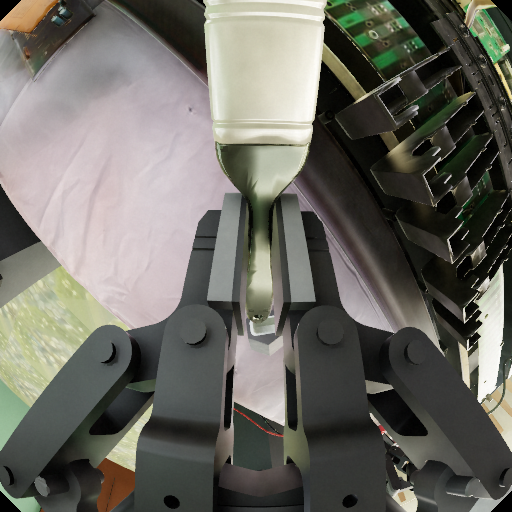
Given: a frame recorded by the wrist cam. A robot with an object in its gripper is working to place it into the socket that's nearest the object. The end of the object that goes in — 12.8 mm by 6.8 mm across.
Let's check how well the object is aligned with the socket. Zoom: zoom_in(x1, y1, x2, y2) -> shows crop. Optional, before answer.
zoom_in(190, 250, 310, 370)
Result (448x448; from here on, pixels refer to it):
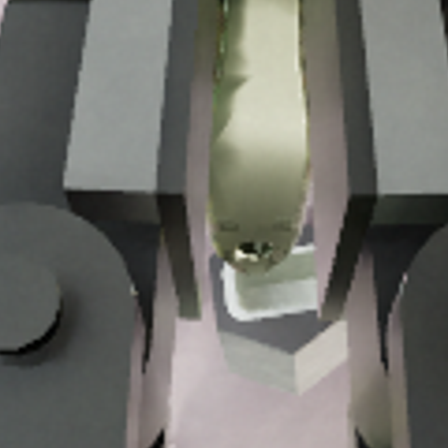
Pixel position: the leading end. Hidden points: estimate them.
[253, 258]
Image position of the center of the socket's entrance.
[281, 281]
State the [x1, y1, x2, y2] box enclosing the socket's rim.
[231, 248, 332, 314]
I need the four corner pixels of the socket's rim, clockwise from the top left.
[231, 263], [322, 248], [332, 299], [238, 314]
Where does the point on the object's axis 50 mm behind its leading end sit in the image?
[257, 76]
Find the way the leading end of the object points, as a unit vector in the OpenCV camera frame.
[0.00, 0.62, 0.79]
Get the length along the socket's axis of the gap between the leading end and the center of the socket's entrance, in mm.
16.0 mm
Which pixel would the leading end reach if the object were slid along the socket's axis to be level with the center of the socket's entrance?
[260, 299]
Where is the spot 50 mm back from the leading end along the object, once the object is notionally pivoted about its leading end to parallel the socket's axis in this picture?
[220, 55]
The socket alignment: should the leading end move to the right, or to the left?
Right
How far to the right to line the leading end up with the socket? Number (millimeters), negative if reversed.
4.1
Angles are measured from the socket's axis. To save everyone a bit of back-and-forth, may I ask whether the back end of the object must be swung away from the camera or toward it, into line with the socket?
Away
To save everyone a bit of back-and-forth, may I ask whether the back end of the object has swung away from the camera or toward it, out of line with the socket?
Toward
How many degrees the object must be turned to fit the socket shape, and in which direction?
7° counterclockwise
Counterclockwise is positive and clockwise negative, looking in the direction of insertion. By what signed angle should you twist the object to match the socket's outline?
+7°
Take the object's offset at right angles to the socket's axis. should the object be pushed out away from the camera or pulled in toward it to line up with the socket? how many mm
pushed out away from the camera, 2.8 mm
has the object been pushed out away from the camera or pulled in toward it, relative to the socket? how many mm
pulled in toward the camera, 2.8 mm
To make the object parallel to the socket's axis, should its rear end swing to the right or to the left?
Left
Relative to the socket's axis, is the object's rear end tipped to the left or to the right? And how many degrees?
Right, 4°
